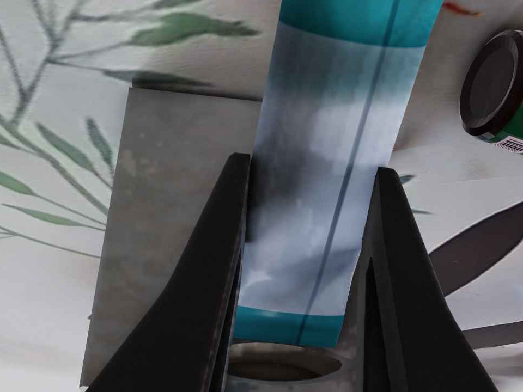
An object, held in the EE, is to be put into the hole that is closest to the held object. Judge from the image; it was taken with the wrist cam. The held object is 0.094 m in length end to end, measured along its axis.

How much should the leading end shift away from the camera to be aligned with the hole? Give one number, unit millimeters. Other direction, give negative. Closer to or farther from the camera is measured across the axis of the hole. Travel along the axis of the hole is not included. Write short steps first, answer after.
Leading end at (275, 341), hole at (271, 361)
Gap along the axis ≈ 1.9 mm
Pushed straight in, it lands at (275, 344)
Its miss has a component of 18.1 px further from the camera
Scale that way ≈ 4.43 px/mm
Offset = 18.1 / 4.43 = 4.1 mm
Final answer: -4.1
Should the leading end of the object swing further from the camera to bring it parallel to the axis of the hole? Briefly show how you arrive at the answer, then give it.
If it were straight, the object would be seen about 22° from end-on
It's seen about 43° from end-on
Its rear end leans 43 - 22 = 21° further from the camera, so its leading end points nearer to the camera
Final answer: yes
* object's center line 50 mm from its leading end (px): (325, 144)
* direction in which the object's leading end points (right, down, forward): [-0.20, 0.74, 0.64]
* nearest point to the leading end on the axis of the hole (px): (271, 358)
